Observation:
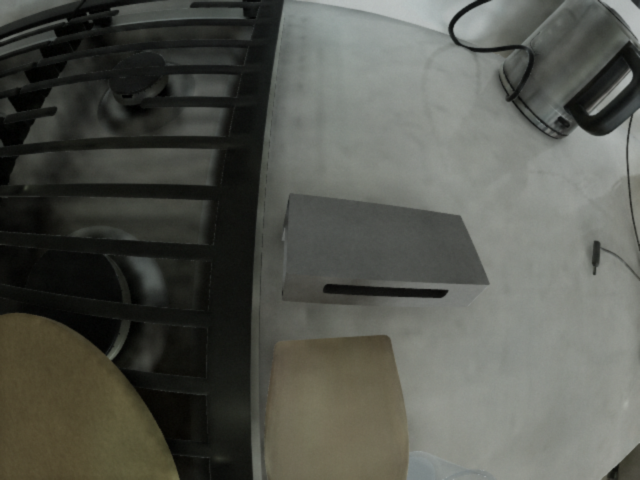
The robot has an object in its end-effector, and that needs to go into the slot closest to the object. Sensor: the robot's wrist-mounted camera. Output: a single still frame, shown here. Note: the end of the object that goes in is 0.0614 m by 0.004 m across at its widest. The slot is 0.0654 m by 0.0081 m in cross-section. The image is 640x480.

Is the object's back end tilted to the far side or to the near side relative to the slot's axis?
near side

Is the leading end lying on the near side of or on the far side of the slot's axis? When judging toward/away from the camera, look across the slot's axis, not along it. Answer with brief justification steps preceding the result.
Leading end at (332, 338), slot at (389, 292)
Gap along the axis ≈ 12.4 mm
Pushed straight in, it lands at (330, 317)
Its miss has a component of 17.5 px to the far side
Scale that way ≈ 0.94 px/mm
Offset = 17.5 / 0.94 = 18.6 mm
Answer: far side

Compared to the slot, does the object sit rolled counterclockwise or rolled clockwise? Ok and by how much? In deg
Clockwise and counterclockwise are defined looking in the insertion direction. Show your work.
Across its leading end, its midline runs from (279, 340) to (384, 334)
Matched to the slot, that would run from (279, 333) to (381, 341)
So it's rolled about 15° counterclockwise
Answer: 15° counterclockwise

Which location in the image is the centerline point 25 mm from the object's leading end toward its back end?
(333, 380)

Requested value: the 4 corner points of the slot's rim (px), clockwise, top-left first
(325, 283), (450, 289), (442, 298), (321, 293)

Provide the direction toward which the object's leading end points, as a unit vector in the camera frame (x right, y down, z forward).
[-0.01, -0.59, 0.80]

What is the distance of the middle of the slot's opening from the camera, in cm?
15.1 cm

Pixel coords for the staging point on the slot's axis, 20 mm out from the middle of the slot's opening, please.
(396, 329)
